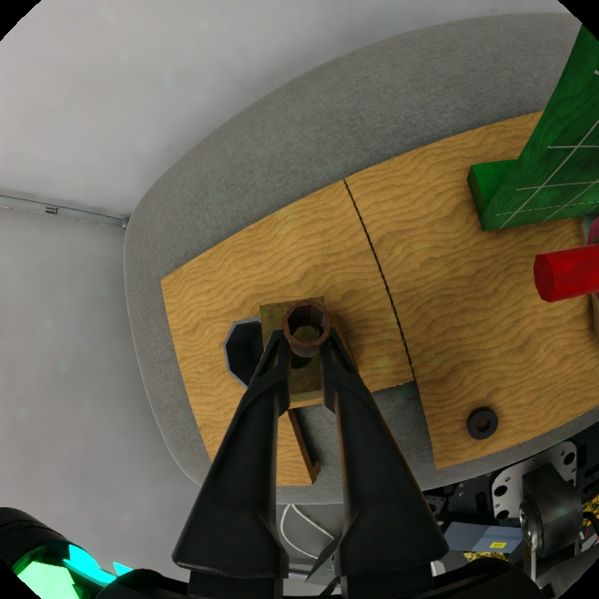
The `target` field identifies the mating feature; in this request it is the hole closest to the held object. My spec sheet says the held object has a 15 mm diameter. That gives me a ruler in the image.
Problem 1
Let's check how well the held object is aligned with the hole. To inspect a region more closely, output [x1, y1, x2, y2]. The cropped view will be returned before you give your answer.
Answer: [240, 250, 370, 380]
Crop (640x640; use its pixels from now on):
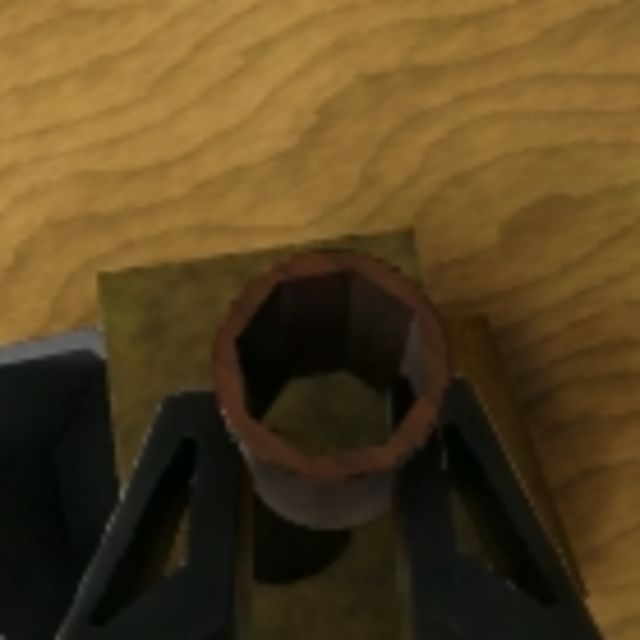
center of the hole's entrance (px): (276, 504)
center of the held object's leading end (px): (329, 441)
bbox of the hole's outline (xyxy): [193, 428, 358, 584]
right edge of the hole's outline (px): (359, 502)
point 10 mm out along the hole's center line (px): (273, 470)
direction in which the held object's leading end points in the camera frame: [0.02, 0.31, 0.95]
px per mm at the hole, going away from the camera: 9.5
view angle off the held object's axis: 9.5°
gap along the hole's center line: 21.1 mm
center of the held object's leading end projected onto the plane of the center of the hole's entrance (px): (327, 518)

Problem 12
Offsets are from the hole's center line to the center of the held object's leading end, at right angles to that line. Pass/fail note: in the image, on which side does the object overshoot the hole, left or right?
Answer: Right

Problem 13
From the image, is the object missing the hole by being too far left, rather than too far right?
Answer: No

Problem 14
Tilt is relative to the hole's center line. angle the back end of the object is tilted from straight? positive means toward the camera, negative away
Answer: +11.7°

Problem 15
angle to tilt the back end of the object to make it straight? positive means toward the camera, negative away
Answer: -11.7°

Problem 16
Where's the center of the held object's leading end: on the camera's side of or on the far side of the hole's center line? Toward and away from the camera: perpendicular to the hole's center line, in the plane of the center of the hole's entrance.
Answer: camera's side

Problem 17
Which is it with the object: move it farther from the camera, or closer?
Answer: Move it farther from the camera, 1.6 mm.
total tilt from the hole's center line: 11.8°
